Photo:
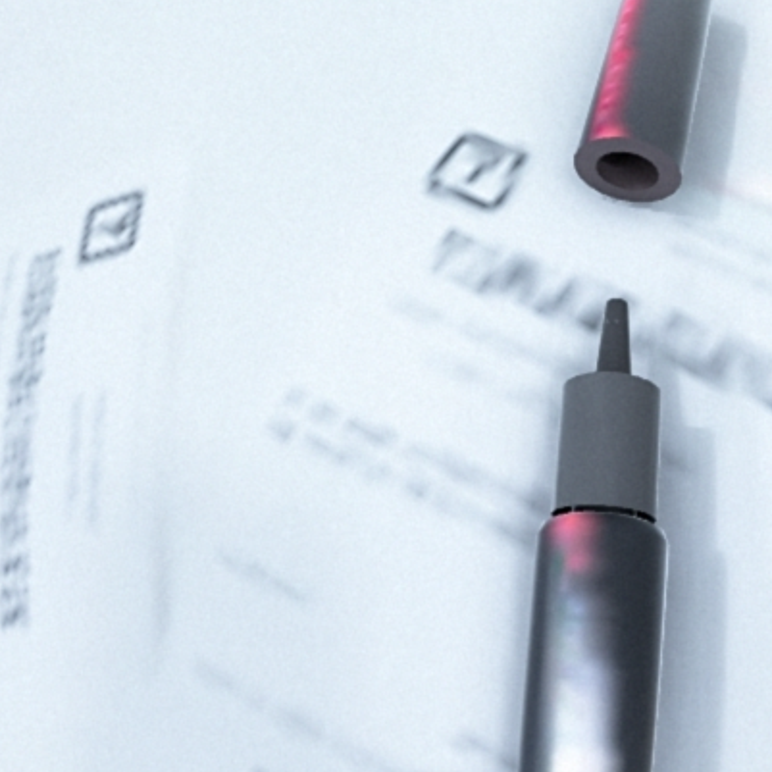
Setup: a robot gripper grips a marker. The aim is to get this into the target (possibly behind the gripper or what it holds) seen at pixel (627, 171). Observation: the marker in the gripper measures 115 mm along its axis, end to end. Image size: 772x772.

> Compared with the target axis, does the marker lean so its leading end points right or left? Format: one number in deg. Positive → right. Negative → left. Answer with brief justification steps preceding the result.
Leading end at (617, 302)
50 mm back along its center line: (588, 724)
If it were straight, that would be at (526, 710)
The difference has a component of 60.3 px right
At about 9.12 px/mm, that's 60.3 / 9.12 = 6.6 mm
Its back end leans asin(6.6 / 50) = 8° that way, so its leading end points left
Answer: -8
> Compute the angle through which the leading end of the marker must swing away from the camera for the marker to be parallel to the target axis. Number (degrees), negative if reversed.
-6
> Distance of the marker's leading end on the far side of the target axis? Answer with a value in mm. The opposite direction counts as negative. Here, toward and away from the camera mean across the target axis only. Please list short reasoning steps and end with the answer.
Leading end at (617, 302), target at (627, 171)
Gap along the axis ≈ 22.1 mm
Pushed straight in, it lands at (647, 164)
Its miss has a component of 10.9 px towards the camera
Scale that way ≈ 4.17 px/mm
Offset = 10.9 / 4.17 = 2.6 mm
Answer: -2.6
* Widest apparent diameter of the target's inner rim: 65 px
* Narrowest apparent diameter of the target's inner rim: 37 px
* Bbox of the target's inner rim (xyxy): [595, 151, 659, 190]
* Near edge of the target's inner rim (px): (631, 152)
